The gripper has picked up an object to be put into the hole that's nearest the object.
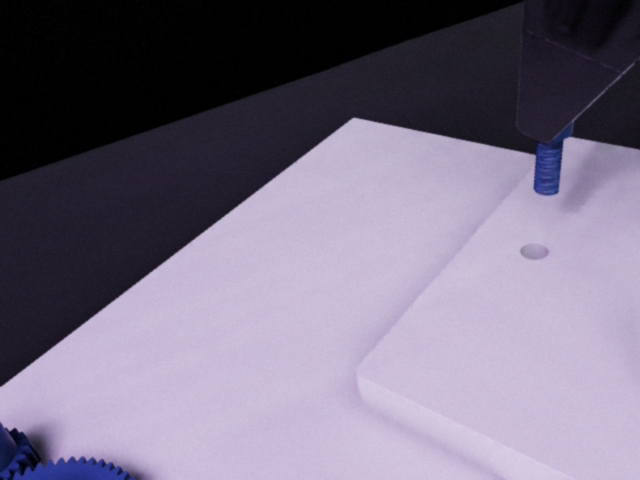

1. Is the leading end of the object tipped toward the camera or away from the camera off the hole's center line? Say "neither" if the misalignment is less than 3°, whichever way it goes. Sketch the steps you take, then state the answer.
If it were straight, the object would be seen about 56° from end-on
It's seen about 62° from end-on
Its tail end leans 62 - 56 = 6° away from the camera, so its leading end points toward the camera
Answer: Toward
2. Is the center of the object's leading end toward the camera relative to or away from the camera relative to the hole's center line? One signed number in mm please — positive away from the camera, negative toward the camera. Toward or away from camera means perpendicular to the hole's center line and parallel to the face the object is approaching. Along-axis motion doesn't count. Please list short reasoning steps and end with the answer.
Leading end at x=545, y=190, hole at x=534, y=251
Gap along the axis ≈ 19.8 mm
Pushed straight in, it lands at x=543, y=238
Its miss has a component of 12.9 px away from the camera
Scale that way ≈ 1.83 px/mm
Offset = 12.9 / 1.83 = 7.0 mm
Answer: +7.0
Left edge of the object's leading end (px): x=532, y=189
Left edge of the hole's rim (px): x=520, y=250
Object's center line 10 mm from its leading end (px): x=548, y=162
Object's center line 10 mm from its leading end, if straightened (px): x=547, y=163
